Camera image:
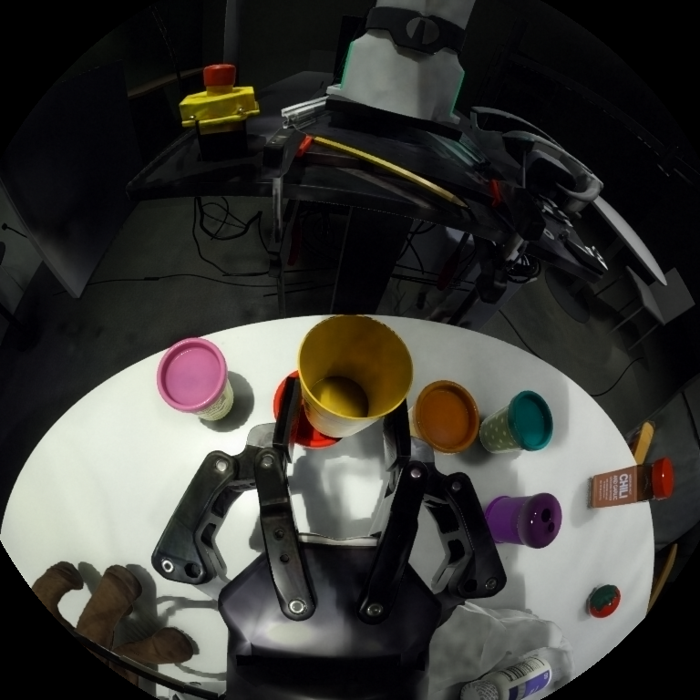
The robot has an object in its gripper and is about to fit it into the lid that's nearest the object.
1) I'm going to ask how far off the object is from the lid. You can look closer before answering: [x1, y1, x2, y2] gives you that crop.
[240, 340, 430, 530]
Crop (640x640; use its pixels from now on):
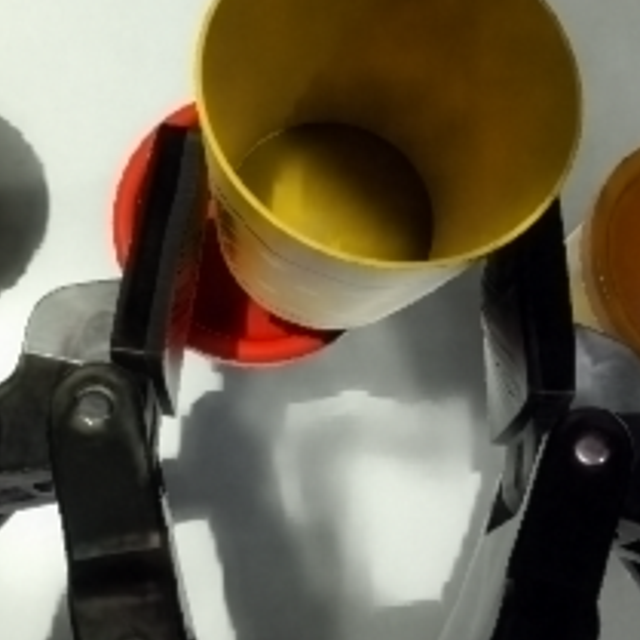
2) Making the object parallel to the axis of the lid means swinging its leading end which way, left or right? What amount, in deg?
Right, 0.7°
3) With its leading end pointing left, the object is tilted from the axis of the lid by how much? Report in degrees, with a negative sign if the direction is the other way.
0.7
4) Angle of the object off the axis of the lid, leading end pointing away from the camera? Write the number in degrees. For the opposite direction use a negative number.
-2.7
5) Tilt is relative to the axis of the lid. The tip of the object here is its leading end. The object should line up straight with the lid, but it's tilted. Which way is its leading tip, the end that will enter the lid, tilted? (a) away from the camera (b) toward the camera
b
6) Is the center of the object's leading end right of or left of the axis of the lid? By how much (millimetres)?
Right, 11.9 mm
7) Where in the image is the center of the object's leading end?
(327, 223)
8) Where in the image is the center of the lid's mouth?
(256, 219)
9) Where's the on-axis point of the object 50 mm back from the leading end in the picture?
(389, 93)
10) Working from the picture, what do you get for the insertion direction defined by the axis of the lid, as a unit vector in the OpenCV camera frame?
[-0.17, 0.46, 0.87]
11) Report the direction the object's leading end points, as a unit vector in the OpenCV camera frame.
[-0.19, 0.49, 0.85]
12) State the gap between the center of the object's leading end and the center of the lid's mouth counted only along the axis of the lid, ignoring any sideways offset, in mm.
8.9 mm
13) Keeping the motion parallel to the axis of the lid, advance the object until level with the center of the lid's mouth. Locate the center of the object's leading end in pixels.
(321, 236)
